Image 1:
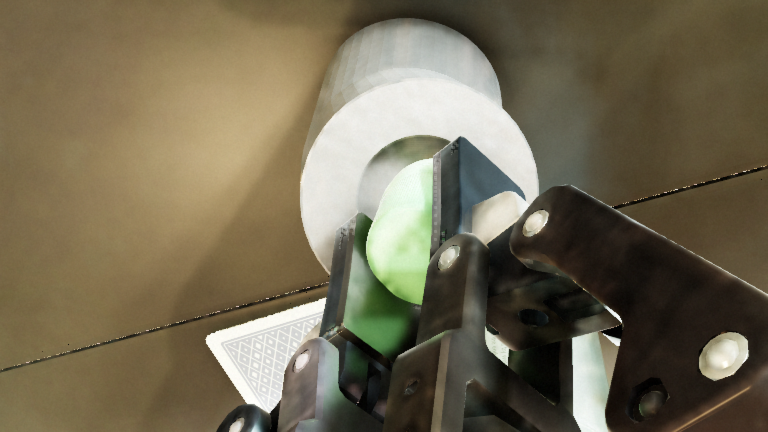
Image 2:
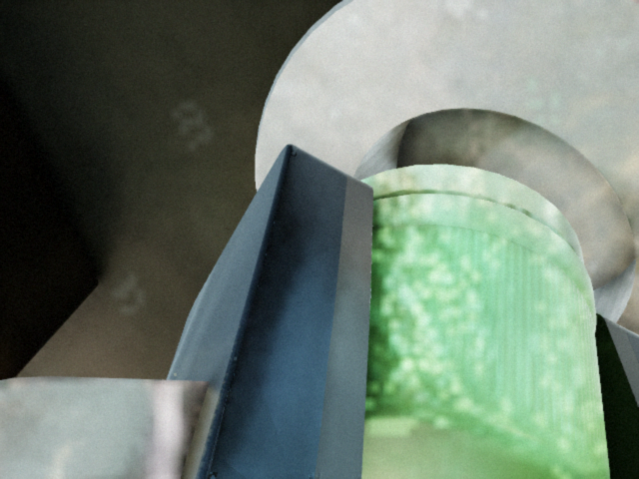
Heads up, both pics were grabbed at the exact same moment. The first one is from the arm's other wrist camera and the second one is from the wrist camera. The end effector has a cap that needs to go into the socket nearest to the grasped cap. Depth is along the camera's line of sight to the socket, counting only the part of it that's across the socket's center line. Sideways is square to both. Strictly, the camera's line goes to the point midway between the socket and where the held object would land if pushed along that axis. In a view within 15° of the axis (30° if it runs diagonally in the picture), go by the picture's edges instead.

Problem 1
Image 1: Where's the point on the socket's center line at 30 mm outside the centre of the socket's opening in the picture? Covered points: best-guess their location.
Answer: (438, 229)
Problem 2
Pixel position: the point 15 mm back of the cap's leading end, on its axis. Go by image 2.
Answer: (427, 407)
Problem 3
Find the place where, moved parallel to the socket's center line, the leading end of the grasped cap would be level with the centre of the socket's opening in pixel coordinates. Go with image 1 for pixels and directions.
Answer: (434, 199)
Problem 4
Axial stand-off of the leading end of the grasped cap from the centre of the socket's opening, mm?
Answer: 9 mm
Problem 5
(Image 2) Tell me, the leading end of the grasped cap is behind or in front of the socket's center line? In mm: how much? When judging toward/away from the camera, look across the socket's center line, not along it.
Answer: In front, 3 mm
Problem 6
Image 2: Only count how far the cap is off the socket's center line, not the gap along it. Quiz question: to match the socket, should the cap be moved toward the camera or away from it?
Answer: Away from it
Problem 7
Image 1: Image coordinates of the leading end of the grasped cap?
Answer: (439, 207)
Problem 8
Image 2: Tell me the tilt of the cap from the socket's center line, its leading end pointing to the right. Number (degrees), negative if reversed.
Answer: -22
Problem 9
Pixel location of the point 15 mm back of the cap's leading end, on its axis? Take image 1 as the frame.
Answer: (429, 239)
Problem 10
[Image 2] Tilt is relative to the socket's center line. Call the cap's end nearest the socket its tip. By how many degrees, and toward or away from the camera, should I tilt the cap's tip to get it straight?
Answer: 4 degrees, away from the camera.
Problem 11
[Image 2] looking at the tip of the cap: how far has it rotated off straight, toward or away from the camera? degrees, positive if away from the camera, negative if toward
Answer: -4°
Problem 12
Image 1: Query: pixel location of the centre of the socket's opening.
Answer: (421, 199)
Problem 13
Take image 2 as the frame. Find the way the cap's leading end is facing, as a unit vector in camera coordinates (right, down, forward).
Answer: [0.19, -0.70, 0.69]
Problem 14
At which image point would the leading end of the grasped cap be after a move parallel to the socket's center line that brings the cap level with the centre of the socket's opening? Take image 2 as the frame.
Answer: (473, 222)
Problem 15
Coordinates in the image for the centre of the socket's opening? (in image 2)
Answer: (475, 248)
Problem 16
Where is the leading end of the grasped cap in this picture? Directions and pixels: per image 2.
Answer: (440, 267)
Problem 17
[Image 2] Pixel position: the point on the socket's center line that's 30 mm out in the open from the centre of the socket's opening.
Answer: (338, 449)
